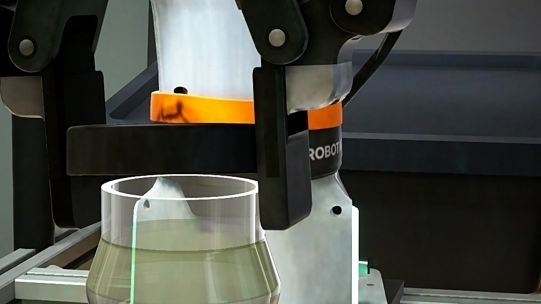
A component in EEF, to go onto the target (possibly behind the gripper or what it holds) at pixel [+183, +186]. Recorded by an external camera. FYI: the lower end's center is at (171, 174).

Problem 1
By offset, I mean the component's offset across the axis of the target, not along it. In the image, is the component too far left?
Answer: Yes
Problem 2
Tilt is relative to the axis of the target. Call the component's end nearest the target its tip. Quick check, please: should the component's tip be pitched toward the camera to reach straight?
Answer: No
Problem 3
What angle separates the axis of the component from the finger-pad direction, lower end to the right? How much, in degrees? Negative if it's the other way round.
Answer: 0
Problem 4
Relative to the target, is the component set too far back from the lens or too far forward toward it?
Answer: Too far forward toward the lens, 6.1 mm.
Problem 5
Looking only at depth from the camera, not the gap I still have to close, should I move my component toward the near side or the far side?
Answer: Toward the far side.
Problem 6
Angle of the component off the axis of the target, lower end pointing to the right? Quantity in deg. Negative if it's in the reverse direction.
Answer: 1
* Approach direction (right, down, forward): [-0.01, 0.99, 0.13]
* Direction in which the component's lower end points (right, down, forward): [0.01, 1.00, -0.01]
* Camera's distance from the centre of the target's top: 30.3 cm
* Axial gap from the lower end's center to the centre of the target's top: 3.9 mm
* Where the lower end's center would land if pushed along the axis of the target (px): (171, 190)
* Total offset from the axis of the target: 6.8 mm
